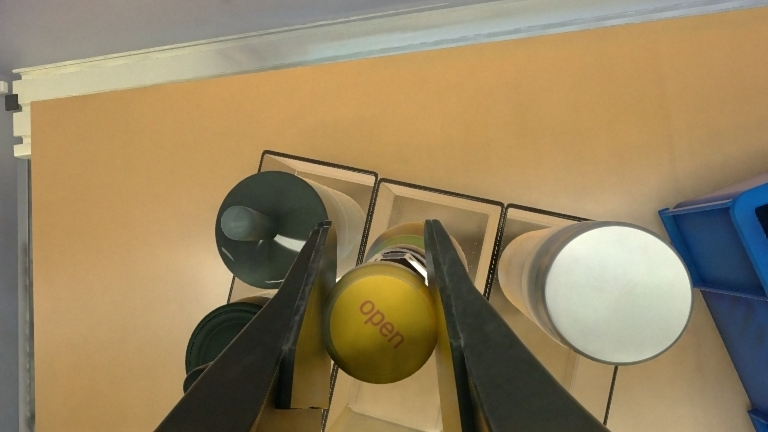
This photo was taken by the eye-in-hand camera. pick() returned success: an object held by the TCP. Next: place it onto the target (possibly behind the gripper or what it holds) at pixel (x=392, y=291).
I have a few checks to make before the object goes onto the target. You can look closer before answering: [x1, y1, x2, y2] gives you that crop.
[280, 200, 480, 400]
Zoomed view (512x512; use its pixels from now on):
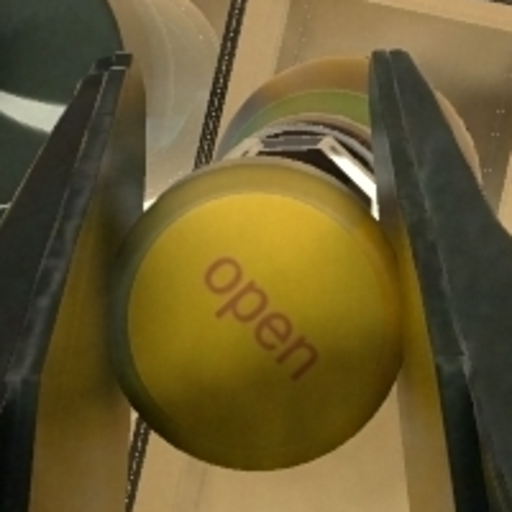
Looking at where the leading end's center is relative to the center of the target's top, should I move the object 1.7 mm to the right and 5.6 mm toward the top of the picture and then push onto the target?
No. Tilt the object's back end 7.2 degrees to the left and 2.8 degrees toward the top of the picture, pivoting on its leading end. Then make that move, and push it straight on.
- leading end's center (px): (258, 296)
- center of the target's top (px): (288, 235)
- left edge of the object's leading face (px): (117, 296)
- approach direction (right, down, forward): [0.14, 0.07, 0.99]
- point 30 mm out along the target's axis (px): (252, 263)
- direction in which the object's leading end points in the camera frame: [0.02, 0.02, 1.00]
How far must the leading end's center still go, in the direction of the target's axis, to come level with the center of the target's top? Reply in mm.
Hard to tell when looking along the axis: probably 5 to 21 mm. A look from the side would settle it.
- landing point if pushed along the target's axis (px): (275, 279)
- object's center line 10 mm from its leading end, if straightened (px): (244, 310)
